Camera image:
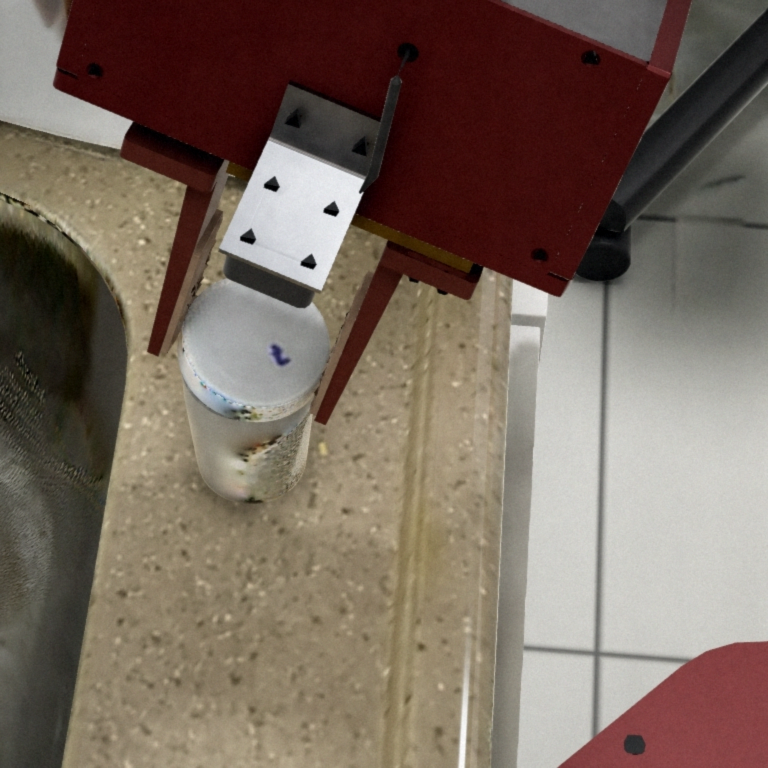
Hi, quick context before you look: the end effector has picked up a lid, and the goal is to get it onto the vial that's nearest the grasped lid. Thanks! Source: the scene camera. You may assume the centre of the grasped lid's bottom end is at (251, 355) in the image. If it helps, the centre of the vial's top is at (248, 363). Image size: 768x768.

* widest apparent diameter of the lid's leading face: 150 px
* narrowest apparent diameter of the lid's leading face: 131 px
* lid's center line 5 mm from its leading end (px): (254, 347)
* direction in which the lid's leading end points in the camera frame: [-0.20, 0.43, 0.88]
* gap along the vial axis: 5.4 mm
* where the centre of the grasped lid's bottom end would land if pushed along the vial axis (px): (251, 365)

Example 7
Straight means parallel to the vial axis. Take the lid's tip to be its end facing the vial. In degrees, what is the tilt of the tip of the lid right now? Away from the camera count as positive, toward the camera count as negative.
+8°

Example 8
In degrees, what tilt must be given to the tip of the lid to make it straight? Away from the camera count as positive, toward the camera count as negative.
-8°

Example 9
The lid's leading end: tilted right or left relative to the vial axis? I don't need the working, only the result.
left

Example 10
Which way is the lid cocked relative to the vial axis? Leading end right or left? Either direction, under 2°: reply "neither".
left

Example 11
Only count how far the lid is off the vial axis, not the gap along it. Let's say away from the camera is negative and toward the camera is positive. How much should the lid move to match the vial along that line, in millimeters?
-0.7 mm

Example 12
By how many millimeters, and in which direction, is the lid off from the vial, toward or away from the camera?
0.7 mm toward the camera
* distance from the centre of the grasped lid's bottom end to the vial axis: 1.1 mm
